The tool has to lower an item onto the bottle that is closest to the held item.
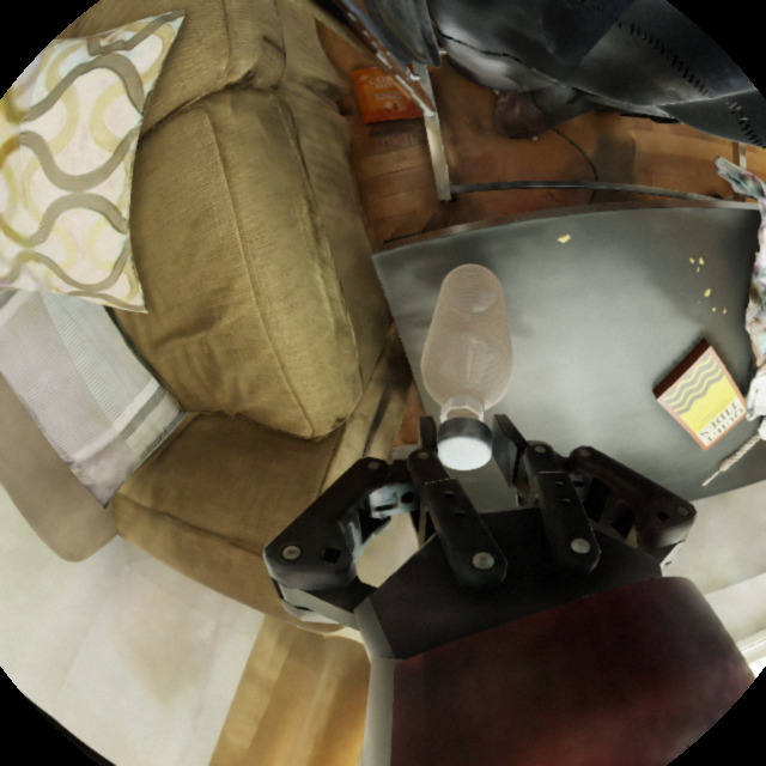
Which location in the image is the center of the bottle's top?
[461, 422]
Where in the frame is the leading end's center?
[464, 435]
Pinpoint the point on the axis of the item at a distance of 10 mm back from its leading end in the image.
[462, 450]
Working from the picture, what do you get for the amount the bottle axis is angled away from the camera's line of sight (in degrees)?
44
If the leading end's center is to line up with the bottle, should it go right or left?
left
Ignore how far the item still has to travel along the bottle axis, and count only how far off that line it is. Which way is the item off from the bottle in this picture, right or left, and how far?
Right, 1.9 mm
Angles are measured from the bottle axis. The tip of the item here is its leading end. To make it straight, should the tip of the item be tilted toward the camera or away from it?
The tip should be tilted 5° away from the camera.
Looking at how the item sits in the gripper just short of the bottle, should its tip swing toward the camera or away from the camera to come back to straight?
Its tip should swing 5° away from the camera.
